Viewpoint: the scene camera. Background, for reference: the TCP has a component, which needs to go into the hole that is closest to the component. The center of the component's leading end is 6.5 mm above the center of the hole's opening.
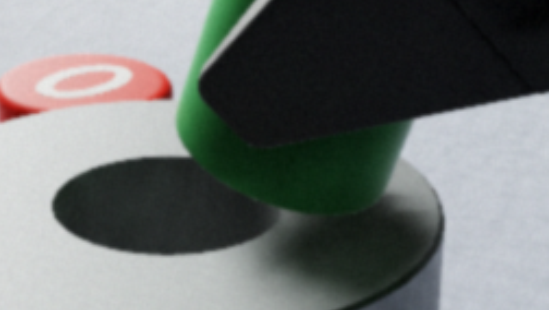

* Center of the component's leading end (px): (280, 155)
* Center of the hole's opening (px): (169, 202)
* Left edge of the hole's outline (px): (52, 202)
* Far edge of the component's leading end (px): (280, 103)
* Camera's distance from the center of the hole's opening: 22.7 cm
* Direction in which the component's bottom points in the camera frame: [-0.36, 0.76, 0.53]
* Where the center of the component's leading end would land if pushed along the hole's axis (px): (279, 201)
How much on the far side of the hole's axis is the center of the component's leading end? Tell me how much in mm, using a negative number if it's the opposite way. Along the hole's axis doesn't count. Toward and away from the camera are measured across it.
+0.7
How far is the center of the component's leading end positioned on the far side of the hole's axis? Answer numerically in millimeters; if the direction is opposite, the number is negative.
+0.7
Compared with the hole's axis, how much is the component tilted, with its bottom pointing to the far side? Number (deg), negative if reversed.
+6
